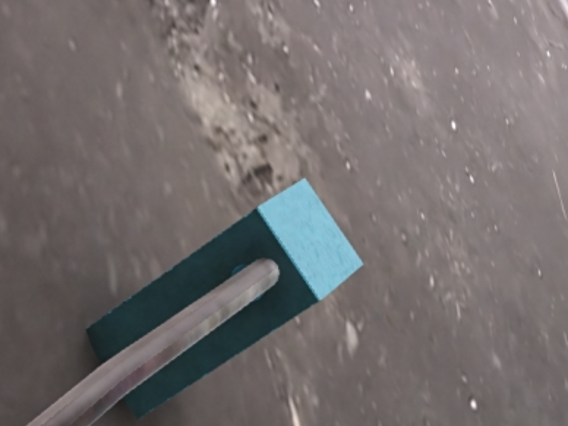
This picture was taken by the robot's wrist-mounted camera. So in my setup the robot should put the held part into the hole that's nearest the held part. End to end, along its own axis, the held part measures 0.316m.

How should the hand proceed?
Shift the held part 6.0 mm to the left and 4.4 mm toward the bottom of the picture. Then guide it straight in.
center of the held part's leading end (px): (269, 269)
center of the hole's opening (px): (247, 282)
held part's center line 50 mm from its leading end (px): (179, 337)
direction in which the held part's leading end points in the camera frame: [0.41, -0.13, 0.90]
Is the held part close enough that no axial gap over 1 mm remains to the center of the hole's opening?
yes
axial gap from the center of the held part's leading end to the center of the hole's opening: 0.0 mm
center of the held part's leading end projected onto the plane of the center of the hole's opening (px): (269, 269)
